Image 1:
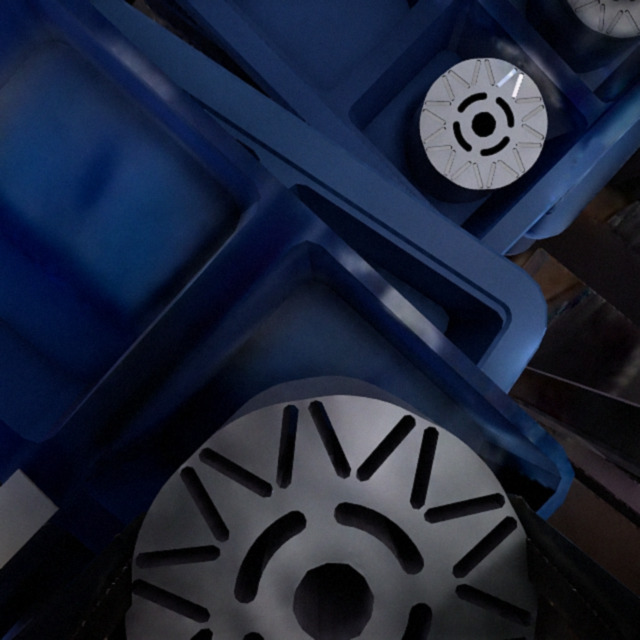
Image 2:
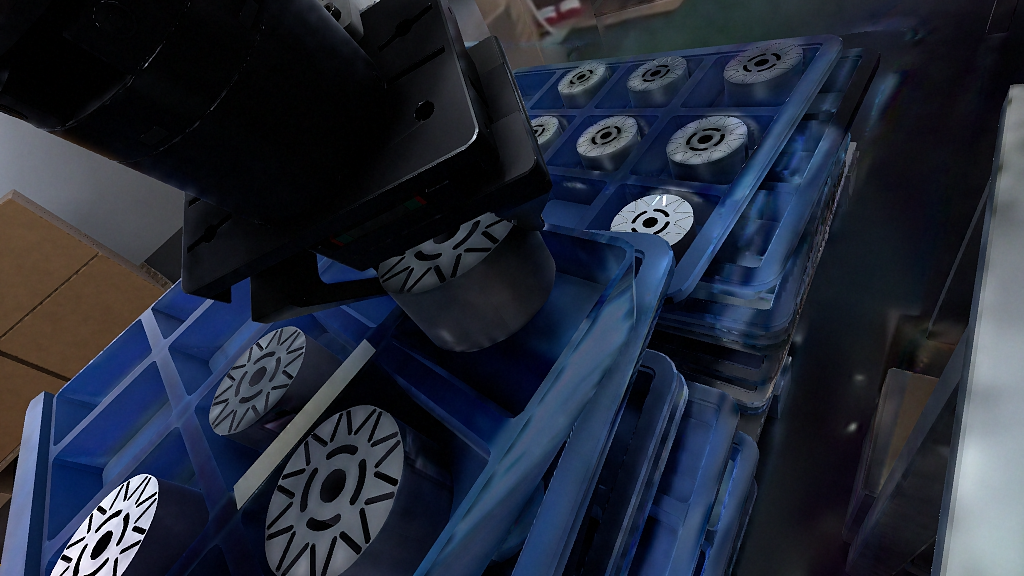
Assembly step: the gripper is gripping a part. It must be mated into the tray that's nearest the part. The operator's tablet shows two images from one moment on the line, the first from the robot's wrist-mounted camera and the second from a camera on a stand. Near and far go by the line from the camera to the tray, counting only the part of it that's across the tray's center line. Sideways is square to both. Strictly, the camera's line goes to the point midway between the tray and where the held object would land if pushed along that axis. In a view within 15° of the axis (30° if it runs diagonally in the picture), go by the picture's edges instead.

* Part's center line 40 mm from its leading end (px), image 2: [447, 234]
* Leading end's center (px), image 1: [326, 511]
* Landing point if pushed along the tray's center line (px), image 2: [497, 303]
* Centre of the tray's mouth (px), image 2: [497, 297]
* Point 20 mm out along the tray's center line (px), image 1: [329, 514]
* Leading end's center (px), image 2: [488, 292]
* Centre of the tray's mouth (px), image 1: [326, 480]
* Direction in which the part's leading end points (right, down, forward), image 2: [0.44, 0.67, 0.60]
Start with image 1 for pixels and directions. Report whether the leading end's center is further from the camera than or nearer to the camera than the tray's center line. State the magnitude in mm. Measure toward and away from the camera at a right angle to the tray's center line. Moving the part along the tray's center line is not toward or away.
Further, 4 mm
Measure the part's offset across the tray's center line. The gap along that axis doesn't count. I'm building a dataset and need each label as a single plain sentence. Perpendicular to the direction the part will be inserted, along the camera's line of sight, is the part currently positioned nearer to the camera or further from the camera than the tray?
It is positioned further from the camera.
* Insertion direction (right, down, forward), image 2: [0.43, 0.60, 0.67]
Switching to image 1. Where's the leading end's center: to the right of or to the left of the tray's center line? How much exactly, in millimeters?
Left, 1 mm
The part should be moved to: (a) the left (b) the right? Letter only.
b
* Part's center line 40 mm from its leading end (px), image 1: [333, 601]
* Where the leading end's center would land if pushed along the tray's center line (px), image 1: [325, 494]
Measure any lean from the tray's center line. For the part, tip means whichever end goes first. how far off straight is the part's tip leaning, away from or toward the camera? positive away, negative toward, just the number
+6°
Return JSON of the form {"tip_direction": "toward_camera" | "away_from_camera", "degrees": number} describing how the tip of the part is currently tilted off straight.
{"tip_direction": "away_from_camera", "degrees": 6}
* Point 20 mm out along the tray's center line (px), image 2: [479, 274]
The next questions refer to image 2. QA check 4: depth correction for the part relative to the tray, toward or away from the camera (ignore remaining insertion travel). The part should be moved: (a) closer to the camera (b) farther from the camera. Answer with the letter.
b
